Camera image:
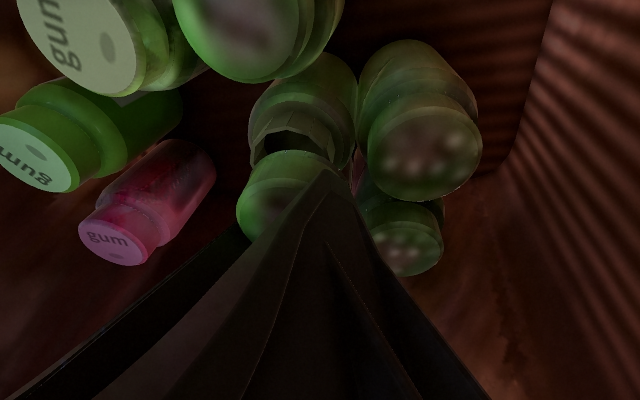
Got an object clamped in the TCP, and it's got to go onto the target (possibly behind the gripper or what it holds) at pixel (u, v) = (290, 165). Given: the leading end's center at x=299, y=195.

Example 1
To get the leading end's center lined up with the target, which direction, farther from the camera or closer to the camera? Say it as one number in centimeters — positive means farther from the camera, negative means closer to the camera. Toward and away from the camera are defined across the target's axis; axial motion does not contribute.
-0.60
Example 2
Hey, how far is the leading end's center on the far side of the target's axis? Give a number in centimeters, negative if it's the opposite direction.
0.60
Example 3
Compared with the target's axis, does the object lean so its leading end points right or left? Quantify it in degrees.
0°
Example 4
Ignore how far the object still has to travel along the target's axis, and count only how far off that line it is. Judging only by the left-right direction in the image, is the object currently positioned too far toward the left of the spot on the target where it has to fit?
No
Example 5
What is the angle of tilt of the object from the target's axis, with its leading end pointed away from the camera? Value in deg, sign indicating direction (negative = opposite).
0
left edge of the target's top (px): x=249, y=151
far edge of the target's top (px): x=280, y=195
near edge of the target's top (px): x=301, y=129
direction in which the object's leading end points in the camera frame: [0.12, -0.63, 0.76]
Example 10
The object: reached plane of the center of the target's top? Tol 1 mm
no
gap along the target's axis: 0.80 cm
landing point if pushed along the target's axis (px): x=303, y=183
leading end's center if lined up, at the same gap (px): x=285, y=177
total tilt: 0°
